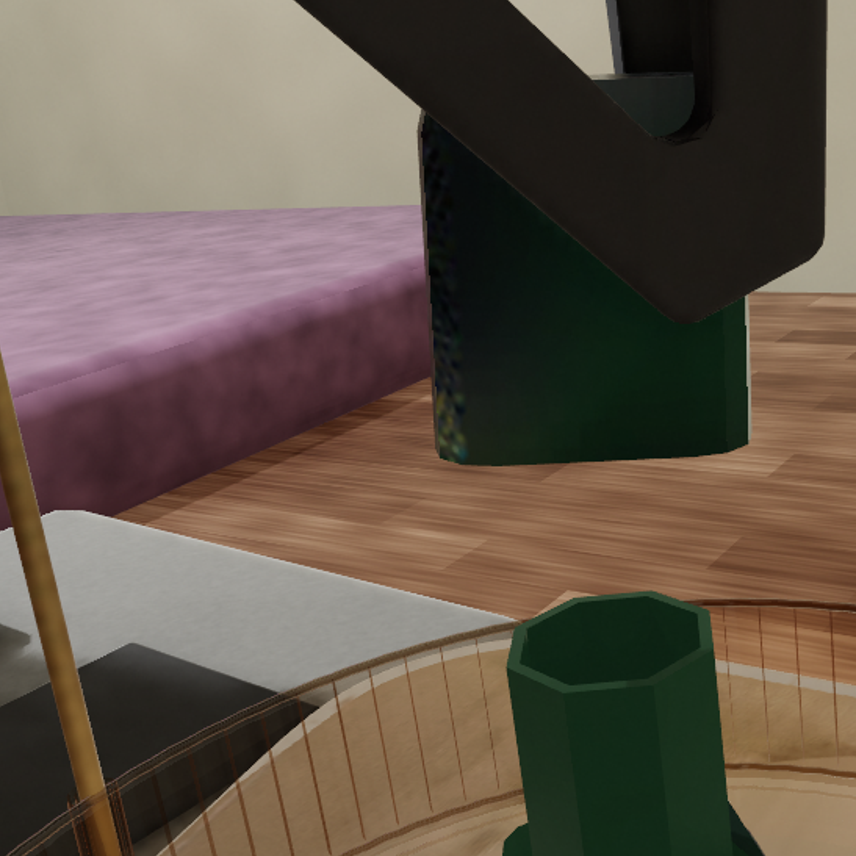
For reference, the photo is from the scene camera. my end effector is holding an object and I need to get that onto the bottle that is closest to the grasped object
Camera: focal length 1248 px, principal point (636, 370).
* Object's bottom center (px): (592, 413)
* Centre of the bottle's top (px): (610, 637)
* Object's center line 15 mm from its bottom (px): (586, 261)
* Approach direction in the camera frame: [0.10, 0.96, 0.26]
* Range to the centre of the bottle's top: 14.0 cm
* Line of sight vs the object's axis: 74°
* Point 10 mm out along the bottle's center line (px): (601, 553)
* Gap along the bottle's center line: 28 mm
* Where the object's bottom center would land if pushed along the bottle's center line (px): (621, 672)

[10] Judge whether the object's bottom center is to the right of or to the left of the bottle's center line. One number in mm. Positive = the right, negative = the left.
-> 1

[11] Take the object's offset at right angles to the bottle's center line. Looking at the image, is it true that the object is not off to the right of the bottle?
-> No

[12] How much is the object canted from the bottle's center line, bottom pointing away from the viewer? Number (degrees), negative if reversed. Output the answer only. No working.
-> -1

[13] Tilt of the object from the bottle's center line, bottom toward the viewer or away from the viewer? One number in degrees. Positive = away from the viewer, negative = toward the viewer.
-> -1

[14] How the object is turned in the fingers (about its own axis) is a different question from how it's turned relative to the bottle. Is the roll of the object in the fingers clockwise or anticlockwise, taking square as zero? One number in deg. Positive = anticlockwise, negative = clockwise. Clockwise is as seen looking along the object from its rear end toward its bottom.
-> -9

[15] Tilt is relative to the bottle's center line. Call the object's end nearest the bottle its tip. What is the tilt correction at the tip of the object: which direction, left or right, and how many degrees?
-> Right, 4°

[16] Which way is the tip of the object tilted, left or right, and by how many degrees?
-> Left, 4 degrees

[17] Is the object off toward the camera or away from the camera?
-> toward the camera
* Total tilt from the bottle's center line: 4°
